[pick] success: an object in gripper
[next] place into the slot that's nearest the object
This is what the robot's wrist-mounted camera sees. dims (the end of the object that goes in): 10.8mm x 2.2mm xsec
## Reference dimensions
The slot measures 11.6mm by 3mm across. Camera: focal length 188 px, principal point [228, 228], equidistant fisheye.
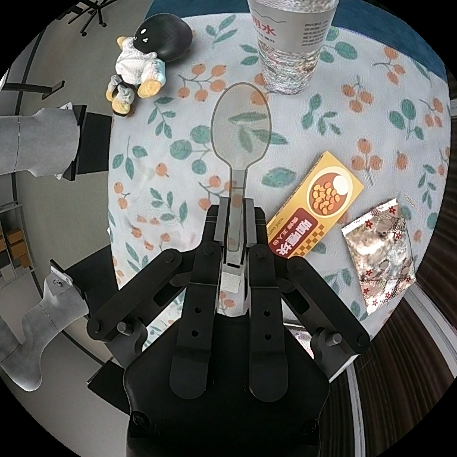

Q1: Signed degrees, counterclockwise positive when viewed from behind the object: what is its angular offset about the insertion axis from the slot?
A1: +13
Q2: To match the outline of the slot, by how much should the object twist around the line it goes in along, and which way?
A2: Clockwise, 13°.
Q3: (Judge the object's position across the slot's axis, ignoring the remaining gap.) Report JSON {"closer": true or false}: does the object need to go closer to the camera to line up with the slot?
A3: {"closer": false}
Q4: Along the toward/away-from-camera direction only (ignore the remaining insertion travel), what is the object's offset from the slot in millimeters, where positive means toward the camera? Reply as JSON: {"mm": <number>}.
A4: {"mm": 1.9}
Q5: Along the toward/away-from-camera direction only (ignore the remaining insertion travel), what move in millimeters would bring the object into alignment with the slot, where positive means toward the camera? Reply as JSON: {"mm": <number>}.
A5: {"mm": -1.9}
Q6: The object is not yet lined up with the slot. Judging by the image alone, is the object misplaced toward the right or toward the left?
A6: Toward the left
